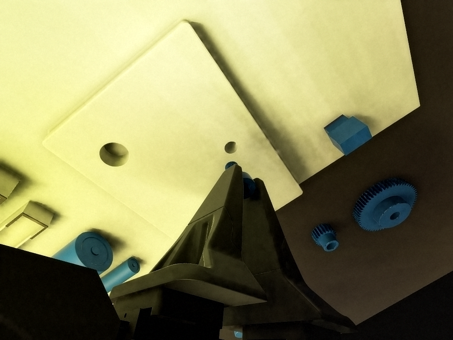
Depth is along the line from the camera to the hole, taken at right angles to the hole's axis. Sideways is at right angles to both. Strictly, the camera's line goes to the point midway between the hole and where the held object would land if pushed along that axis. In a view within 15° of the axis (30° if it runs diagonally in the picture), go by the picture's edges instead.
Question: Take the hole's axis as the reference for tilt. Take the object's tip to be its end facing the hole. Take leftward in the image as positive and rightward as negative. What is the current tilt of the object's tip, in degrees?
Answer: 3.8°
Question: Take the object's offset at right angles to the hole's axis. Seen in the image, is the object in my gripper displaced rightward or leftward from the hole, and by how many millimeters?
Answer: Leftward, 4.9 mm
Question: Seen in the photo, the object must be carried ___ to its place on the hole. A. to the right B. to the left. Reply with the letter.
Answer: A
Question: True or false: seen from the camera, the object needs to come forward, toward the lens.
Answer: True
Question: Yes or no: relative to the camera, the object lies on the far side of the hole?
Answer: Yes
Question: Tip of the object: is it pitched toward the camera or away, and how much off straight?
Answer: Away, 7.9°
